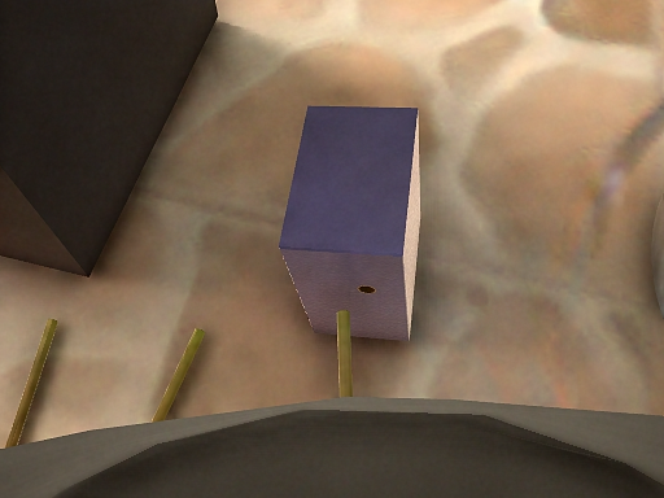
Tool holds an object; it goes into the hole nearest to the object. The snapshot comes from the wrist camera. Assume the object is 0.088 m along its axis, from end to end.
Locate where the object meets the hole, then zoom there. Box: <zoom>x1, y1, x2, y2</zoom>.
<zoom>270, 240, 440, 410</zoom>
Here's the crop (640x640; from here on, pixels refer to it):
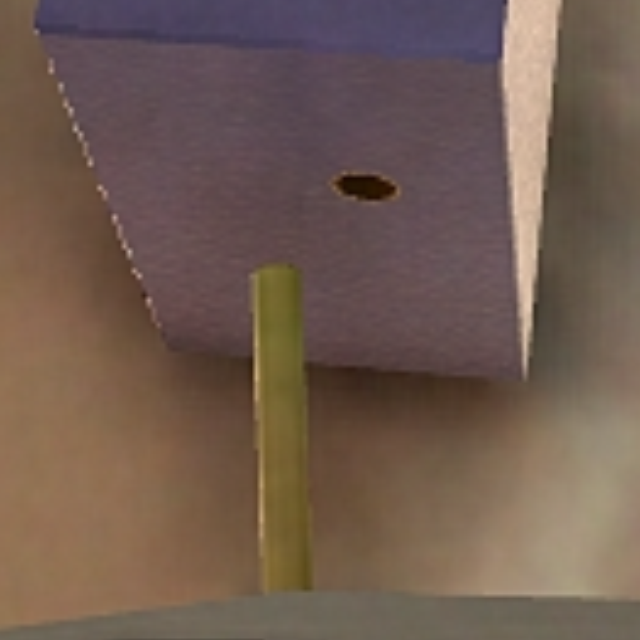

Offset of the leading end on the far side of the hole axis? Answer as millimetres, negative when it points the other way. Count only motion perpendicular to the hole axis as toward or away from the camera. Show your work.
Leading end at [277, 273], hole at [365, 187]
Gap along the axis ≈ 6.0 mm
Pushed straight in, it lands at [287, 204]
Its miss has a component of 27.5 px to the far side
Scale that way ≈ 5.32 px/mm
Offset = 27.5 / 5.32 = 5.2 mm
Answer: 5.2

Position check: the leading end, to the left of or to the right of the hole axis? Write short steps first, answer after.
Leading end at [277, 273], hole at [365, 187]
Gap along the axis ≈ 6.0 mm
Pushed straight in, it lands at [287, 204]
Its miss has a component of 75.4 px left
Scale that way ≈ 12.74 px/mm
Offset = 75.4 / 12.74 = 5.9 mm
Answer: Left
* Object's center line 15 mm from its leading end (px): [281, 457]
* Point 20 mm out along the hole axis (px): [334, 431]
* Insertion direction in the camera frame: [0.14, -0.87, 0.47]
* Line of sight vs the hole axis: 65 degrees
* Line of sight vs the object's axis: 67 degrees
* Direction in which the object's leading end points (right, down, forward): [-0.01, -0.88, 0.47]
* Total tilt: 9 degrees
